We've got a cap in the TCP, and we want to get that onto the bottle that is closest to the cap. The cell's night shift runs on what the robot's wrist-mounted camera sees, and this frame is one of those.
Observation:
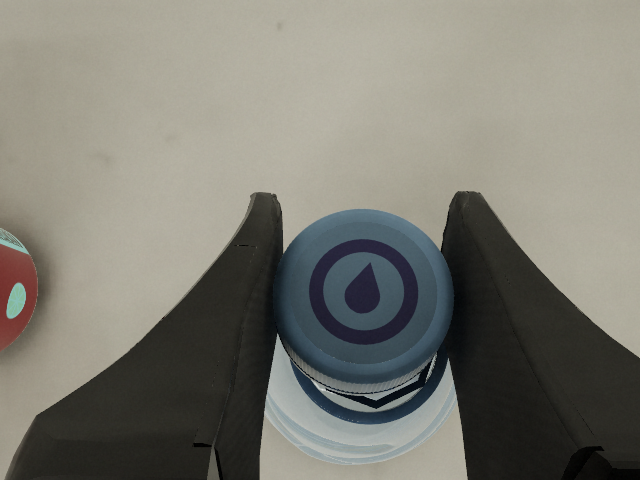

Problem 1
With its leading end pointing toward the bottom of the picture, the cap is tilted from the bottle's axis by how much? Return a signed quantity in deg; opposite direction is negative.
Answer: 9
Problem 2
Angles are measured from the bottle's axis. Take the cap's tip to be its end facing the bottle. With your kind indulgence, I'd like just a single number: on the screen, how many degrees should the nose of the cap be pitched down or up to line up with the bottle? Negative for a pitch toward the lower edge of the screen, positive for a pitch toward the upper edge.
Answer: +9°
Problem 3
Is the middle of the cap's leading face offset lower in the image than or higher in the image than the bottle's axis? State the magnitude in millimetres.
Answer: 5.2 mm higher
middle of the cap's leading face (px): (360, 309)
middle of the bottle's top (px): (371, 338)
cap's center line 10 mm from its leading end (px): (362, 295)
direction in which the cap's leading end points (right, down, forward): [0.01, 0.33, 0.94]
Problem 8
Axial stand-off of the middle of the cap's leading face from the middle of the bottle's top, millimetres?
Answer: Unclear when looking along the axis: probably 0 to 12 mm. A look from the side would settle it.
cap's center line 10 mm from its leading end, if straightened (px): (362, 304)
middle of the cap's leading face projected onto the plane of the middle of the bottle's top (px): (359, 311)
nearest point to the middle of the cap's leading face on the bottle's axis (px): (372, 338)
